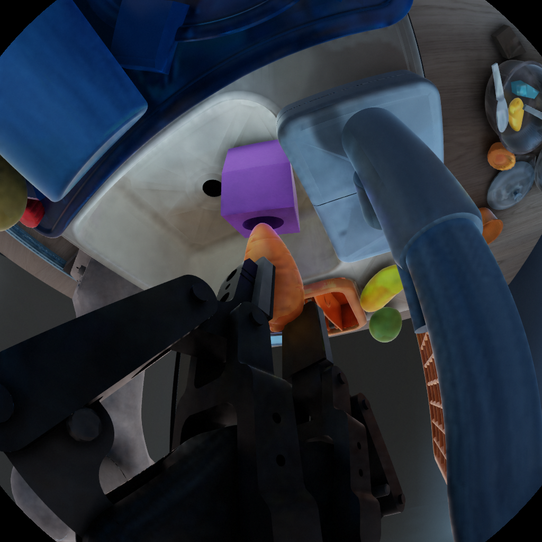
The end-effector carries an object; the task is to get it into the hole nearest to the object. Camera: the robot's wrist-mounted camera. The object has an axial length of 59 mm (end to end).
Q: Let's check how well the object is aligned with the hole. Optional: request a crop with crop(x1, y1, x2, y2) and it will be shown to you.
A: crop(140, 180, 350, 390)
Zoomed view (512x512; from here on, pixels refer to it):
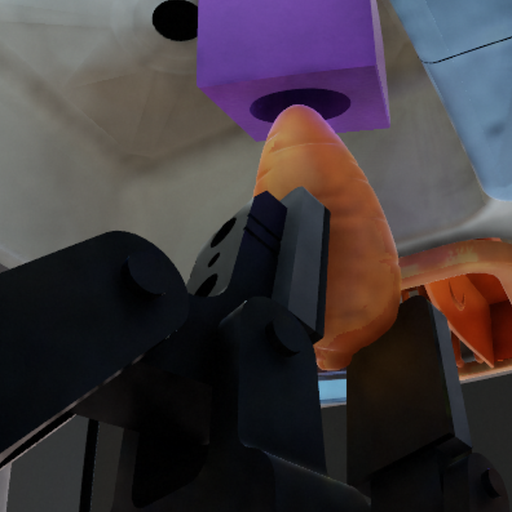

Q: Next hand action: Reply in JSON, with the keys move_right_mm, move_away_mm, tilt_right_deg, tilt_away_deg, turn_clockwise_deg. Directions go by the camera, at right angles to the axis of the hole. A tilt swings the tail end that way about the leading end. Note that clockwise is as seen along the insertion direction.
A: {"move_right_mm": 0.7, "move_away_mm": 17.6, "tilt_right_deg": -6, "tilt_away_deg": 7, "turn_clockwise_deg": 0}

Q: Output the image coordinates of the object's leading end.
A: [297, 108]

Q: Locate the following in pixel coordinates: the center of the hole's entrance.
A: [300, 107]

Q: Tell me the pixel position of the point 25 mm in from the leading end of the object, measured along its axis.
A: [314, 211]

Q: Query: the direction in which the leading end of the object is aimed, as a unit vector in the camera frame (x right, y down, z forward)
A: [-0.15, -0.95, 0.27]

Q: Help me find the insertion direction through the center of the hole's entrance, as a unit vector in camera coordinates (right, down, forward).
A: [-0.05, -0.99, 0.15]

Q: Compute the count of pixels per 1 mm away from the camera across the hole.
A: 1.3

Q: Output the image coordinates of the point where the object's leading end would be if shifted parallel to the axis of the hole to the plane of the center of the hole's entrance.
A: [296, 82]
